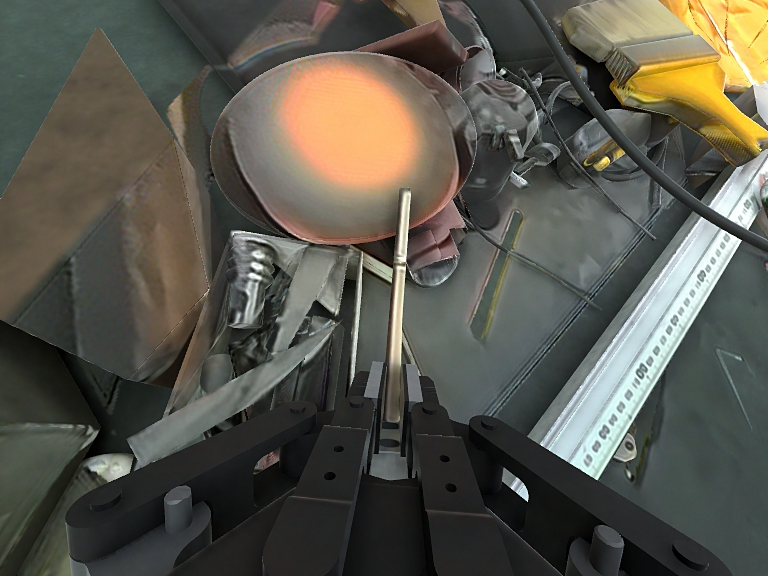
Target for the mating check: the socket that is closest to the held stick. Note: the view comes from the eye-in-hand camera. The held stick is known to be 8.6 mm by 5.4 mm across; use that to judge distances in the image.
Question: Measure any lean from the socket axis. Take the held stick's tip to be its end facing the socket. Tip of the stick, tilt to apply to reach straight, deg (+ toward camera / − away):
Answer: -4.4°
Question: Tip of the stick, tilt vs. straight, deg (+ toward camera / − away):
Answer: 4.4°
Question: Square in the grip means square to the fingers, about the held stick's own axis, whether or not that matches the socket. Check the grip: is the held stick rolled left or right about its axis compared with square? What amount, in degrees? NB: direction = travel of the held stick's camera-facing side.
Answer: Left, 7.5°
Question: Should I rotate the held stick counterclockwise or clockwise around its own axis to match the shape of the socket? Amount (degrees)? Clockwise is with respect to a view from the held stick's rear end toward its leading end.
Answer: Counterclockwise, 11.8°
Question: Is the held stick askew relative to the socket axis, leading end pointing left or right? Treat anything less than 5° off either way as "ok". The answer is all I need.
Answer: ok
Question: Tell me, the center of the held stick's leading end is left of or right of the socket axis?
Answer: Right
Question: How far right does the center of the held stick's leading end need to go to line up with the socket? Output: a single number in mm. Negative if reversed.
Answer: -1.7
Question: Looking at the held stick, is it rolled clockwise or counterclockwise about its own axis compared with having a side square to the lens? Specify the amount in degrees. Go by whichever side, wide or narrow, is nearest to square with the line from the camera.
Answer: Clockwise, 7.3°
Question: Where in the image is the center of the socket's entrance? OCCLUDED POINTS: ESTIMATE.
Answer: (386,425)
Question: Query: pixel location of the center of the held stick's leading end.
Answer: (390,421)
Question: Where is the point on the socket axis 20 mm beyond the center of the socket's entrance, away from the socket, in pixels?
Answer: (389,381)
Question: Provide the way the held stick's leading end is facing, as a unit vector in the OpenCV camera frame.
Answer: [-0.07, 0.98, -0.17]
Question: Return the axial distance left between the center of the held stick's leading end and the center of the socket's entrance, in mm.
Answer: 2.7 mm
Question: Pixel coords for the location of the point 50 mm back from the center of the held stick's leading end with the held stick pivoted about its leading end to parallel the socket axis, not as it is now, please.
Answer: (396,312)
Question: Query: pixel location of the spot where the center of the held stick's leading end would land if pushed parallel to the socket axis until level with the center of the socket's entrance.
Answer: (389,427)
